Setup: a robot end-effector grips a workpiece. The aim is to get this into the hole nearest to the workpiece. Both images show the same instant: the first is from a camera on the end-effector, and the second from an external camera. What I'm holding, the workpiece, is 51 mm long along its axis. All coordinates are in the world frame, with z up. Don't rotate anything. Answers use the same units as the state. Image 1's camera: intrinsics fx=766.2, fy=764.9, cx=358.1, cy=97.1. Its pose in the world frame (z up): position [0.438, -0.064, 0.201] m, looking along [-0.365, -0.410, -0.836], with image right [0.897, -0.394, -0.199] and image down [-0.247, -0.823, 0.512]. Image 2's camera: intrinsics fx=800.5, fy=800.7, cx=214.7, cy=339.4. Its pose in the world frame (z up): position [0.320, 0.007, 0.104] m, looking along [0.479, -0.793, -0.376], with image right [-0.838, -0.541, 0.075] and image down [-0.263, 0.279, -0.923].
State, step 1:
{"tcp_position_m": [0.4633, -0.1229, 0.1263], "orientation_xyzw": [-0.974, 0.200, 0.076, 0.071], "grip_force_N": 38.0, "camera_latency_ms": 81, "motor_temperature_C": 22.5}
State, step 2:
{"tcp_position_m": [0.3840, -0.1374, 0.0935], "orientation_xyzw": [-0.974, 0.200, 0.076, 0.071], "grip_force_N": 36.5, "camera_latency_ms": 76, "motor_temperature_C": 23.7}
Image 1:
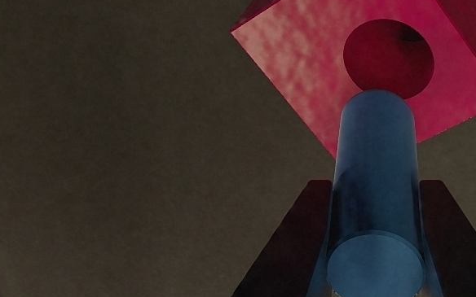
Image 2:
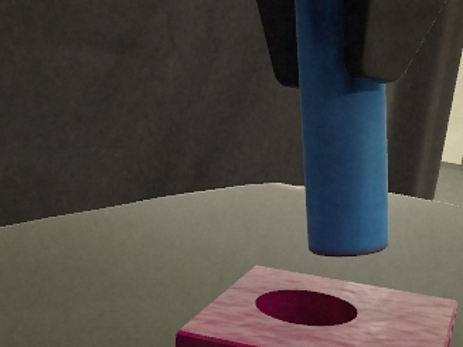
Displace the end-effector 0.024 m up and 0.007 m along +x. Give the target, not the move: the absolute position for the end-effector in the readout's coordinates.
[0.3910, -0.1374, 0.1175]
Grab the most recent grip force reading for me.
36.5 N
